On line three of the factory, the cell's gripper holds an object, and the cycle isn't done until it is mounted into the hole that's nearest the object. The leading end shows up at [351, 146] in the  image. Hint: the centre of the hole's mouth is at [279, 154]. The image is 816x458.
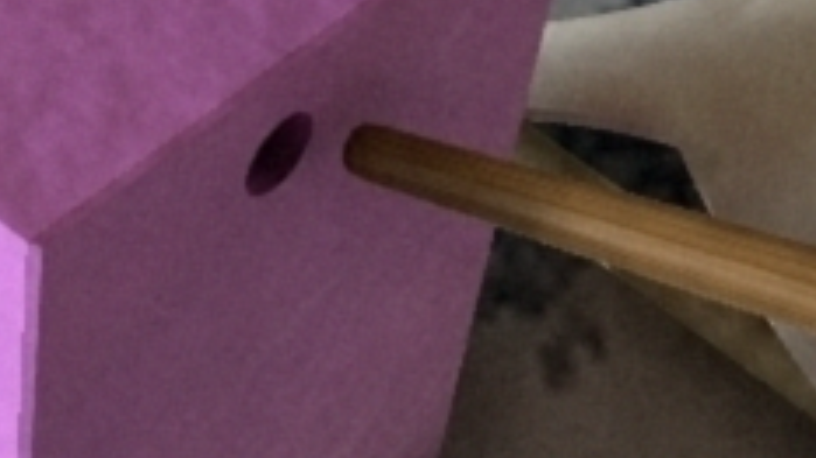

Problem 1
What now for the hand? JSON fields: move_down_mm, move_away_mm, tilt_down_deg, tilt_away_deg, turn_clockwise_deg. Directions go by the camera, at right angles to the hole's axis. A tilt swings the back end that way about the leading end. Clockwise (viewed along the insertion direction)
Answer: {"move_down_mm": 2.5, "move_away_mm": -3.7, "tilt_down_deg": 17, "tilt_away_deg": -1, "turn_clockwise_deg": 0}
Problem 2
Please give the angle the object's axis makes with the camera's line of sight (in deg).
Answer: 69
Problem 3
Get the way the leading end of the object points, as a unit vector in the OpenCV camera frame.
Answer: [-0.91, -0.29, 0.31]
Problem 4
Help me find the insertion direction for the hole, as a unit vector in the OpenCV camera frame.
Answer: [-0.77, -0.55, 0.33]
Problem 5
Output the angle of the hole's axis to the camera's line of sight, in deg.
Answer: 66
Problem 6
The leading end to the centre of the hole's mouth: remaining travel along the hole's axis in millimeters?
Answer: 1 mm
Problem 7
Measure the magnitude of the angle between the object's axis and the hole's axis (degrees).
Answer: 17
